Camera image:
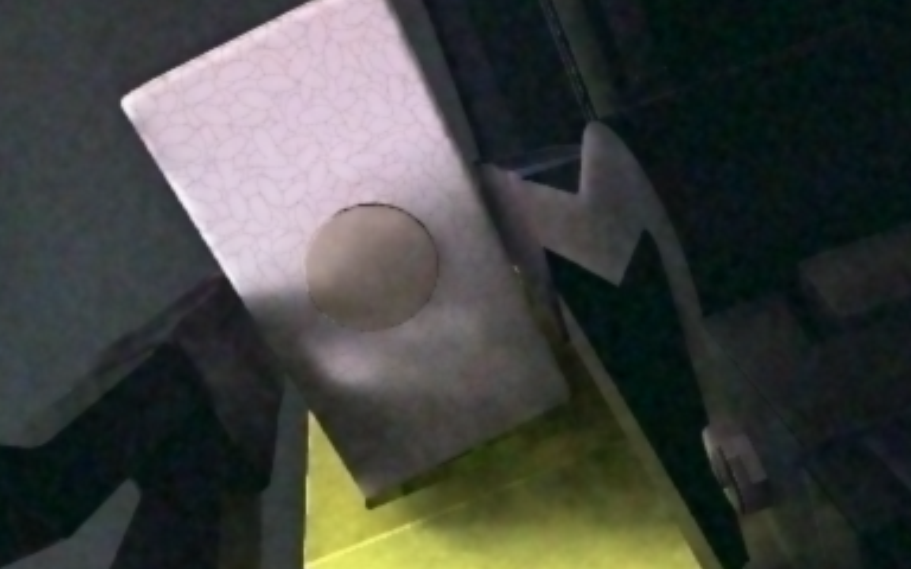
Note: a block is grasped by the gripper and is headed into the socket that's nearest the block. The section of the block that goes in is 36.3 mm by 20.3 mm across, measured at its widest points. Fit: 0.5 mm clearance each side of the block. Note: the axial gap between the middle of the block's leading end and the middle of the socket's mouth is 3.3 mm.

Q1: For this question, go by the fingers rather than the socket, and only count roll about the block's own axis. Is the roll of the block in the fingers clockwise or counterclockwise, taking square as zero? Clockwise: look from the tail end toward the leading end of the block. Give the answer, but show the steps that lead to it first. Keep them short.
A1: Across its leading end, its midline runs from (362, 466) to (555, 370)
Square in the fingers, that would run from (361, 461) to (557, 374)
So it's rolled about 5° counterclockwise
Answer: counterclockwise
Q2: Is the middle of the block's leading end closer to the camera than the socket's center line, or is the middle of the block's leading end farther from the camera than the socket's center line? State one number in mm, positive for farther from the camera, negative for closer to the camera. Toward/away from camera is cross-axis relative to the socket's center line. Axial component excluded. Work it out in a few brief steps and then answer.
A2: Leading end at (458, 418), socket at (460, 424)
Gap along the axis ≈ 3.3 mm
Pushed straight in, it lands at (466, 431)
Its miss has a component of 8.9 px closer to the camera
Scale that way ≈ 4.0 px/mm
Offset = 8.9 / 4.0 = 2.2 mm
Answer: -2.2
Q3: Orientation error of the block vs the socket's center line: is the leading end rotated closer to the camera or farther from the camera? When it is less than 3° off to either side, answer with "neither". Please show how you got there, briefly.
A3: Leading end at (458, 418)
50 mm back along its center line: (319, 157)
If it were straight, that would be at (319, 174)
The difference has a component of 19.0 px farther from the camera
At about 2.49 px/mm, that's 19.0 / 2.49 = 7.6 mm
Its tail end leans asin(7.6 / 50) = 9° that way, so its leading end points closer to the camera
Answer: closer
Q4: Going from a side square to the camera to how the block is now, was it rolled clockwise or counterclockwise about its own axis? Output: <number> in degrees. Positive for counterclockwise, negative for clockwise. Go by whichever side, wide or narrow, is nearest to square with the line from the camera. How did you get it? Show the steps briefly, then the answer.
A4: Across its leading end, its midline runs from (362, 466) to (555, 370)
Square to the camera, that would run from (363, 471) to (552, 366)
So it's rolled about 4° clockwise
Answer: -4
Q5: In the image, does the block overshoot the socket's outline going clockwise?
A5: No.
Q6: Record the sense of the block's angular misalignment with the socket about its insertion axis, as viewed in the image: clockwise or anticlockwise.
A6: anticlockwise
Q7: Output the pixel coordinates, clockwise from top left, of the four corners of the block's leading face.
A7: (358, 434), (537, 344), (575, 400), (366, 504)
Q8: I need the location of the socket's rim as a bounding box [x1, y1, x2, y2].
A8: [361, 345, 578, 511]
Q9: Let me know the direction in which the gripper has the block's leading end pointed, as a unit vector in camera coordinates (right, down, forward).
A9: [0.42, 0.84, 0.35]
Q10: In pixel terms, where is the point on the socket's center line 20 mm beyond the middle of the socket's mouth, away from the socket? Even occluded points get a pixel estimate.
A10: (413, 341)
